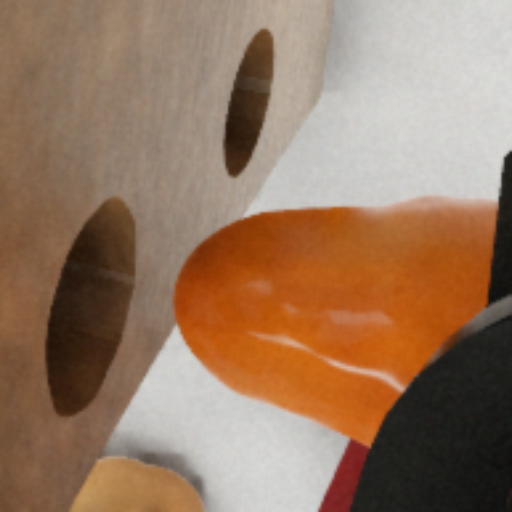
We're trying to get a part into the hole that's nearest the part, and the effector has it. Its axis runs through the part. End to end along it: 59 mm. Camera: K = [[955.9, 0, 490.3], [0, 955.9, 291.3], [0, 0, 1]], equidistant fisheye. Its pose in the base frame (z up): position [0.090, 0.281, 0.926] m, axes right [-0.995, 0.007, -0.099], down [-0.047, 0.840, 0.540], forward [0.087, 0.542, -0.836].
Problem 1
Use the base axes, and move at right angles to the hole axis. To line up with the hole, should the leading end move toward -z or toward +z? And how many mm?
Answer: +z, 3.3 mm
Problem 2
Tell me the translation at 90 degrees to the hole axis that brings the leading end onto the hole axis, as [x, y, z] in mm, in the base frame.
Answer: [0.4, 1.6, 3.3]
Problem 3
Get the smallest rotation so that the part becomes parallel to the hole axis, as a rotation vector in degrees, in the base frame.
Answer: [2, 9, 3]
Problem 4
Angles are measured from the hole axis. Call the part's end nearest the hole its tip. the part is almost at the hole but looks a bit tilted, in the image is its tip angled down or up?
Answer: its tip is angled down.
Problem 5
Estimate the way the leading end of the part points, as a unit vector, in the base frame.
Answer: [0.95, -0.25, 0.16]
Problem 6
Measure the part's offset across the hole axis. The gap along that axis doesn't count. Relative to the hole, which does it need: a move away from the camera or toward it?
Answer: toward
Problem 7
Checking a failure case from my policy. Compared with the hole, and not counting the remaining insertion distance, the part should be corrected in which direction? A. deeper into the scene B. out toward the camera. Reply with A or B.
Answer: B
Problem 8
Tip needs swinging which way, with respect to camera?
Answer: Away from the camera.
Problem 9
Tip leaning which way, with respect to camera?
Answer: Toward the camera.
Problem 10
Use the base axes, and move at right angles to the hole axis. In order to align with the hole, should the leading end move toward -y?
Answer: No
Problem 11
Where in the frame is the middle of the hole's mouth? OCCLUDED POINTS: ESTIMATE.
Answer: [93, 308]
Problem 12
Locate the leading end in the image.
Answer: [175, 288]
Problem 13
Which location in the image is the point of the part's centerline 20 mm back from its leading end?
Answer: [402, 328]
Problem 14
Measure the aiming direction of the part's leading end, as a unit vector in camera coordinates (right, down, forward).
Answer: [-0.97, -0.17, -0.19]
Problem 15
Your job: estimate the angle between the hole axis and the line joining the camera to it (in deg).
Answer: 69°
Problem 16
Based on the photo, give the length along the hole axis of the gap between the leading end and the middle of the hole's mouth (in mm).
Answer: 6.4 mm
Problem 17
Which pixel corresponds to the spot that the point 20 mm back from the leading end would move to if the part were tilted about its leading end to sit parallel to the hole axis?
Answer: [400, 343]
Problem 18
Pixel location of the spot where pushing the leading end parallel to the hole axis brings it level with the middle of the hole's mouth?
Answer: [108, 272]
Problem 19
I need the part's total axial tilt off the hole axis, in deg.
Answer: 10°
